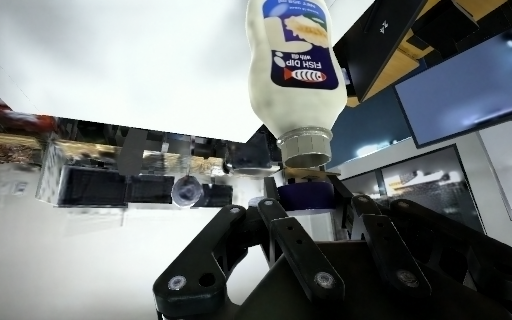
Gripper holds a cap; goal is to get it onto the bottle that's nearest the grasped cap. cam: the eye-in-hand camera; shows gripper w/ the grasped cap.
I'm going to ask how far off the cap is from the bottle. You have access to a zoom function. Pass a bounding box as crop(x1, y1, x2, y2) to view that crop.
crop(250, 130, 360, 240)
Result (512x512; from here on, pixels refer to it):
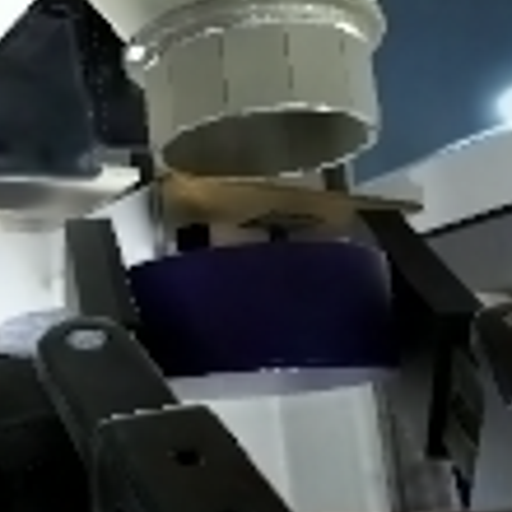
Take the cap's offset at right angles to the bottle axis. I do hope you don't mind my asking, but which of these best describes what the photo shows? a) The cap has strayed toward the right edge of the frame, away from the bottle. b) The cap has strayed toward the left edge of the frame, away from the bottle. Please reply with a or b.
b
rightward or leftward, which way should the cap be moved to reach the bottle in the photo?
rightward
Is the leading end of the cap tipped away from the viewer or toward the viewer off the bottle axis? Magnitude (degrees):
0°
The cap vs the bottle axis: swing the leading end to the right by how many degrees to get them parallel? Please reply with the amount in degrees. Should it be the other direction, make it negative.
0
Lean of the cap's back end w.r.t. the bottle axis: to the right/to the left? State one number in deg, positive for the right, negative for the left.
0
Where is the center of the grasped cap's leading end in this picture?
(243, 270)
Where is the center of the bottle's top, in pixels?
(264, 147)
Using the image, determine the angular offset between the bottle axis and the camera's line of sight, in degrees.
72°
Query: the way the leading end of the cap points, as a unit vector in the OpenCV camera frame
[-0.04, -0.94, 0.33]
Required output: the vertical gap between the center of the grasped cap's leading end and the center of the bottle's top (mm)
19 mm
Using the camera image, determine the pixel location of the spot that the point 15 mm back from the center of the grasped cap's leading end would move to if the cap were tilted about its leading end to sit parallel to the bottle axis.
(255, 372)
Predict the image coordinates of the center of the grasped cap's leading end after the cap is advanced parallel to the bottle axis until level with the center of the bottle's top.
(230, 149)
